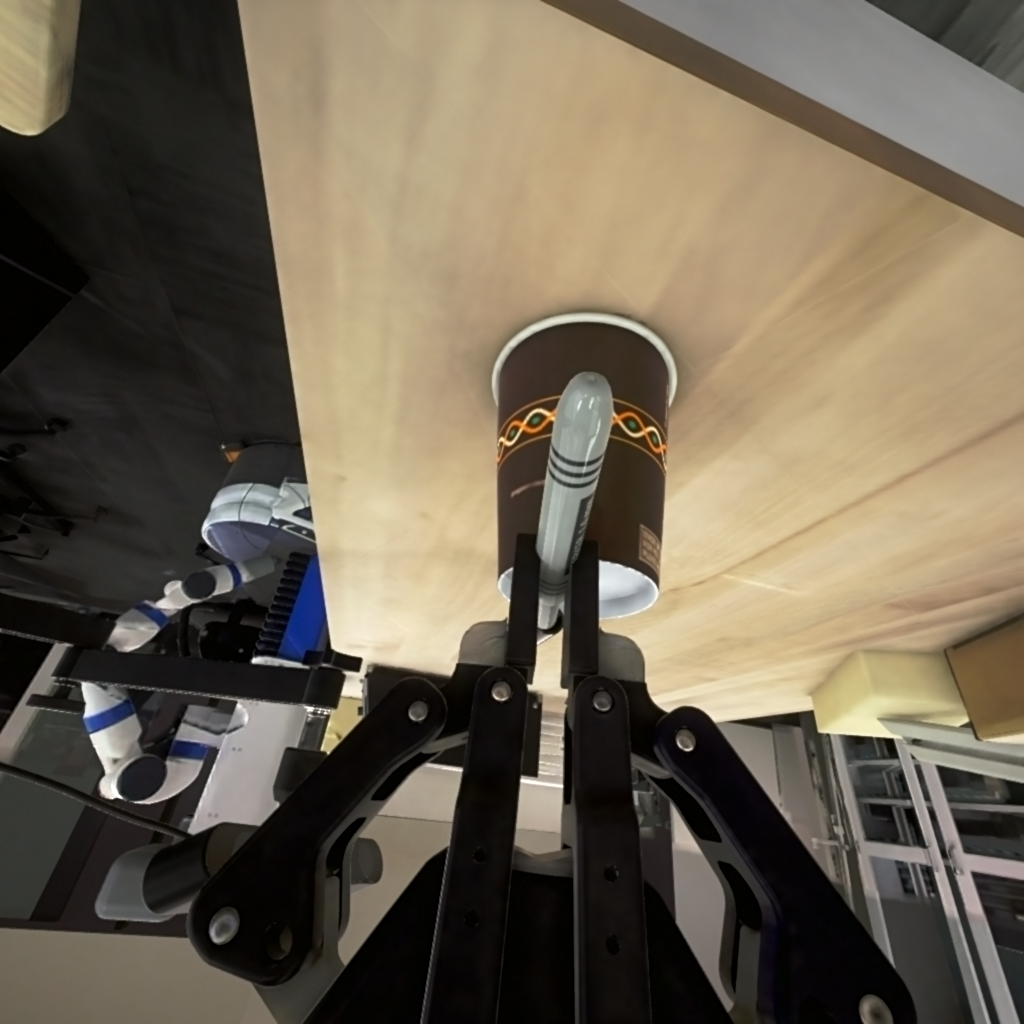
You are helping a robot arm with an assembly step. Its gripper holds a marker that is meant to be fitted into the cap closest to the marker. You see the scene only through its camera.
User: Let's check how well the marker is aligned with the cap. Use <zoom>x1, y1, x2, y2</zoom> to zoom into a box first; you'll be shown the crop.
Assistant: <zoom>480, 560, 630, 710</zoom>
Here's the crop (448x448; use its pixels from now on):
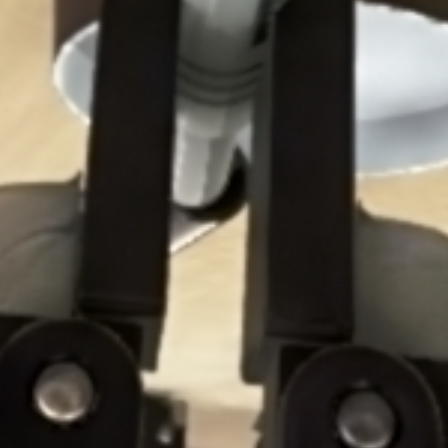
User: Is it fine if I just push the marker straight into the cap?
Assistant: Not yet. Tilt the marker's rear end 18° to the right and 4° toward the bottom of the picture, pivoting on its leading end. Shift the marker 0.67 cm to the right and 0.31 cm toward the top of the picture. Then slide it straight in.
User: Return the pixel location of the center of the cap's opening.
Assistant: x=209, y=173
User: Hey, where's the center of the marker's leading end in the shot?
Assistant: x=191, y=171
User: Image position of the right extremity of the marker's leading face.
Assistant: x=226, y=171
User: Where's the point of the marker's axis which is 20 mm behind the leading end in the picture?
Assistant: x=203, y=108
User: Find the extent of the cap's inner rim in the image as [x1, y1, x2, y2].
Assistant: [174, 136, 244, 212]
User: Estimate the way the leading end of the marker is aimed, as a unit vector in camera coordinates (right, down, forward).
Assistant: [-0.01, 0.55, 0.84]
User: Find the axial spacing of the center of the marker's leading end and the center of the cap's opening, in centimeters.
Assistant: 0.97 cm
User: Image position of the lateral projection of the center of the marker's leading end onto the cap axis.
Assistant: x=238, y=152
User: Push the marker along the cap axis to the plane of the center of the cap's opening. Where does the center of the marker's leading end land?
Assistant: x=163, y=192
